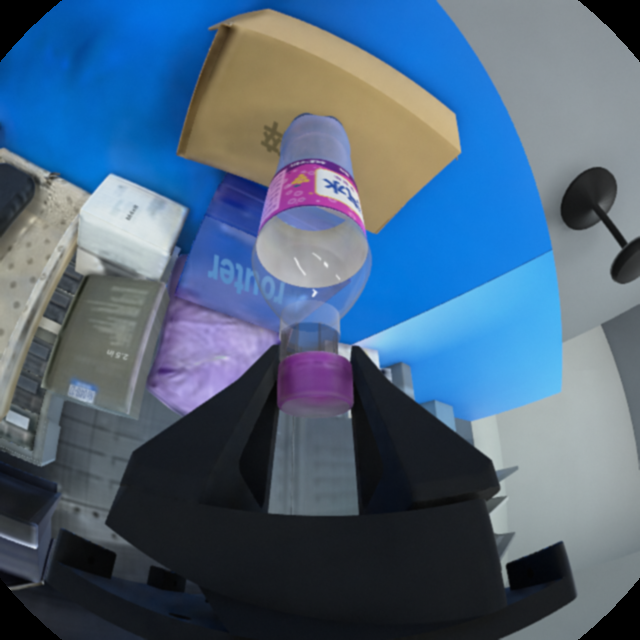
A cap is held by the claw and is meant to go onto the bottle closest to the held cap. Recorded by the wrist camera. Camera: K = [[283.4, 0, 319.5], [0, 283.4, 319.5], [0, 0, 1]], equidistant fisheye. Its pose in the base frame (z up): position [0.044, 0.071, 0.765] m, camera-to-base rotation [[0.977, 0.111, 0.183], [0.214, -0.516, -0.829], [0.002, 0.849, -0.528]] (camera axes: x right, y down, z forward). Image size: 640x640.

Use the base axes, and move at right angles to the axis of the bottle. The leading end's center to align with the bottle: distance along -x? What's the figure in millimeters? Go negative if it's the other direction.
3
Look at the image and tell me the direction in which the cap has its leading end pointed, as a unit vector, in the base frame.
[0.00, -0.08, -1.00]
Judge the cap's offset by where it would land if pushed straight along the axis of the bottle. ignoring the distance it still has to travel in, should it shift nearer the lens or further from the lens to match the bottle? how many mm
nearer the lens, 2 mm
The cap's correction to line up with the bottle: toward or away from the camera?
Toward
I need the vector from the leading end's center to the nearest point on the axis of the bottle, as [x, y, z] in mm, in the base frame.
[-2.7, 1.1, 0.0]
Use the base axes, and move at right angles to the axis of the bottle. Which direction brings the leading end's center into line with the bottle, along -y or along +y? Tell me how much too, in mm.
+y, 1 mm
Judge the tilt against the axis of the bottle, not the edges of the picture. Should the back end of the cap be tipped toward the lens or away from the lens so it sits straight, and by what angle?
Away from the lens, 4°
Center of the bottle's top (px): [309, 364]
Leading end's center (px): [315, 369]
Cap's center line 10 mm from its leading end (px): [315, 391]
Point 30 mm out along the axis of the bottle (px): [308, 438]
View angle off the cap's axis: 64°
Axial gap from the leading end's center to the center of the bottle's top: 1 mm
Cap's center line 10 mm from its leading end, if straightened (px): [315, 392]
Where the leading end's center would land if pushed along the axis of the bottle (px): [315, 365]
